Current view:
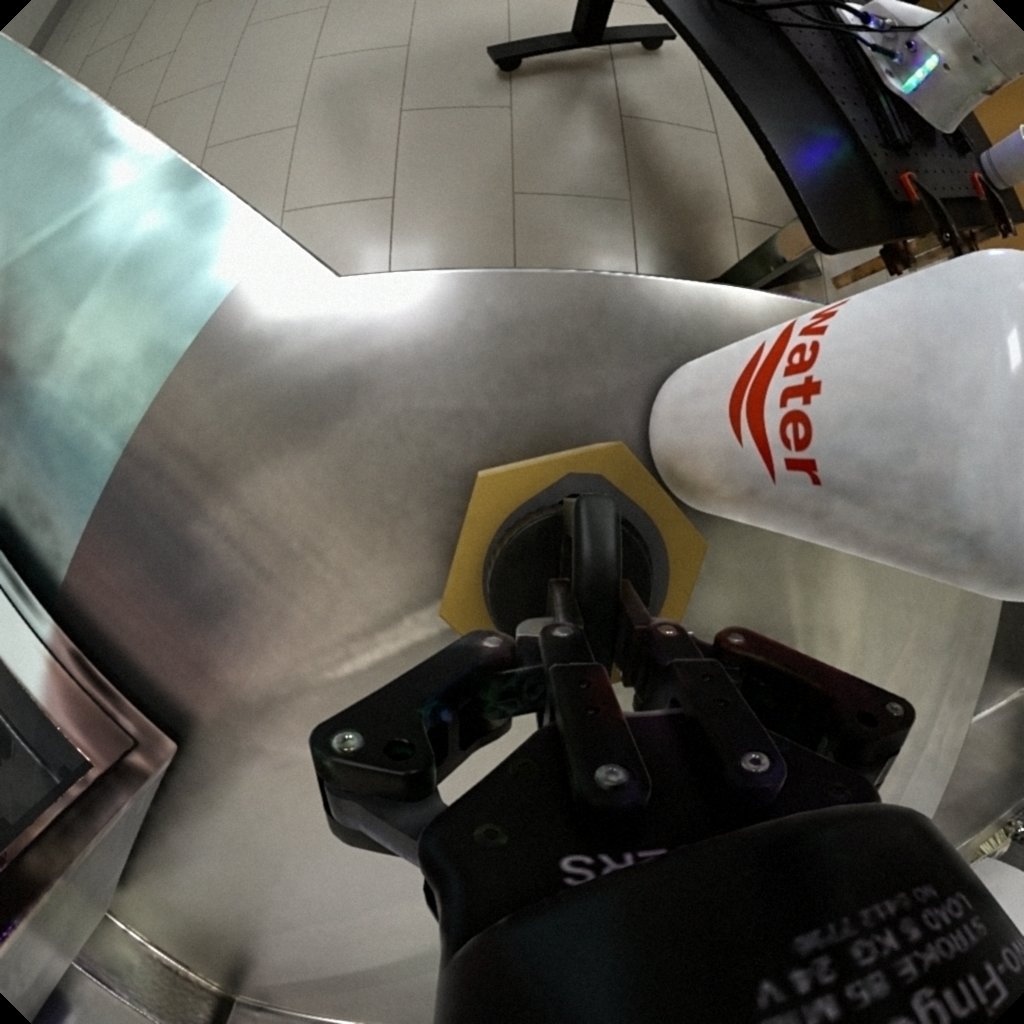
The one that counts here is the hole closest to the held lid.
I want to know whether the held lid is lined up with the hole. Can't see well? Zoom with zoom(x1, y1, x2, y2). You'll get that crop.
zoom(410, 430, 740, 760)
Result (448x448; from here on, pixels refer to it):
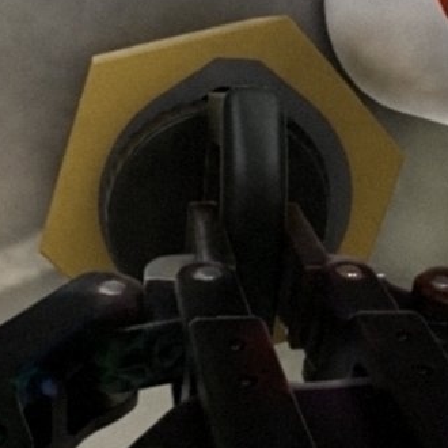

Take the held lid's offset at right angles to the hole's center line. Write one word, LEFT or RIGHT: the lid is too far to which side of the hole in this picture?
LEFT

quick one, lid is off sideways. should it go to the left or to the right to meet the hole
to the right

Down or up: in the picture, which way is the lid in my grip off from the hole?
up

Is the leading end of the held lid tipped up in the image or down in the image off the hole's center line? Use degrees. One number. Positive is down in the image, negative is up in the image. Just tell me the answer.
-1

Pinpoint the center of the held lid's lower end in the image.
x=209, y=203

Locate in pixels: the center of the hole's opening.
x=229, y=204

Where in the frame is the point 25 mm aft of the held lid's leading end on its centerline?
x=222, y=225

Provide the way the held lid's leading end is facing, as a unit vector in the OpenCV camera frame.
[-0.05, -0.13, 0.99]

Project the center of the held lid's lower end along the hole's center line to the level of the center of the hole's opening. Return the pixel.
x=209, y=202

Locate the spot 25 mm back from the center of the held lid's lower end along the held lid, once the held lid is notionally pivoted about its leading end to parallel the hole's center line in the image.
x=223, y=224
